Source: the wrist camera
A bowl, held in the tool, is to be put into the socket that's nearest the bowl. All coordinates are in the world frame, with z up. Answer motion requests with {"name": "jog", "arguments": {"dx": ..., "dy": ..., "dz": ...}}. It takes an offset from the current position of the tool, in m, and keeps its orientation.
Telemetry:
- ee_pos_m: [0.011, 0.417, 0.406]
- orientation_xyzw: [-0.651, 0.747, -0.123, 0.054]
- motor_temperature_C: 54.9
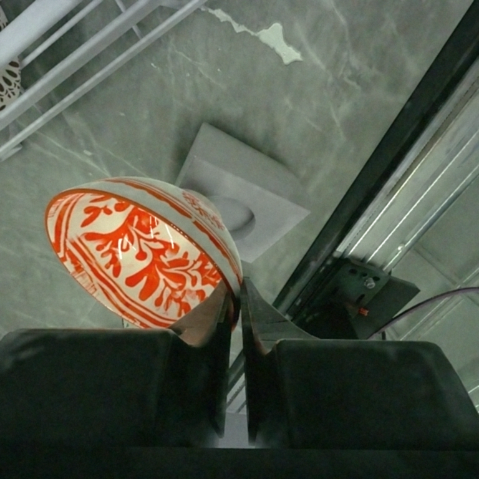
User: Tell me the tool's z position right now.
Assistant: 0.406
